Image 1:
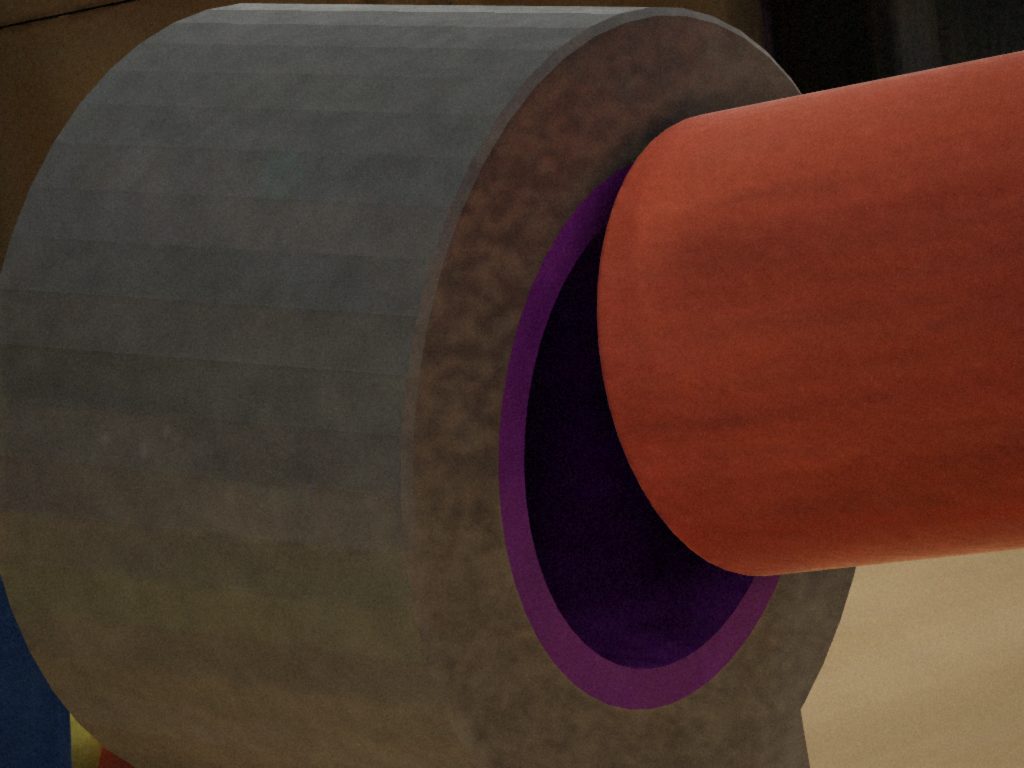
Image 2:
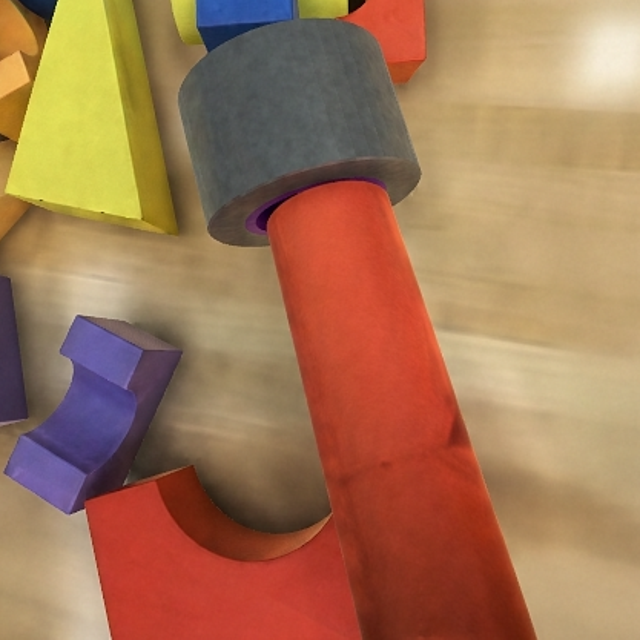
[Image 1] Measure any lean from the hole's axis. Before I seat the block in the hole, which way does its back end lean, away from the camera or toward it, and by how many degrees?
Toward the camera, by 3 degrees.
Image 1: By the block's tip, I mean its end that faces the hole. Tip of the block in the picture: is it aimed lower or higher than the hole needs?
lower
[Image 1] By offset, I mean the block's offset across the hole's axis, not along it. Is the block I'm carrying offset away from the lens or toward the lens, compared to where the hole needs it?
It's offset away from the lens.
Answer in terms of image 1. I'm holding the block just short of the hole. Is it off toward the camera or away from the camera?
It's off away from the camera.
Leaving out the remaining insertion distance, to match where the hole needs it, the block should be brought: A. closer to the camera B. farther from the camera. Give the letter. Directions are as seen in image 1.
A
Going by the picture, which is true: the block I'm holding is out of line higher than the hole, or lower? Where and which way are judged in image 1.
higher
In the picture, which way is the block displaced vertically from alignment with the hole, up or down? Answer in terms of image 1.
Up
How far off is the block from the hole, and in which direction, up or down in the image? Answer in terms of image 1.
7.3 mm up
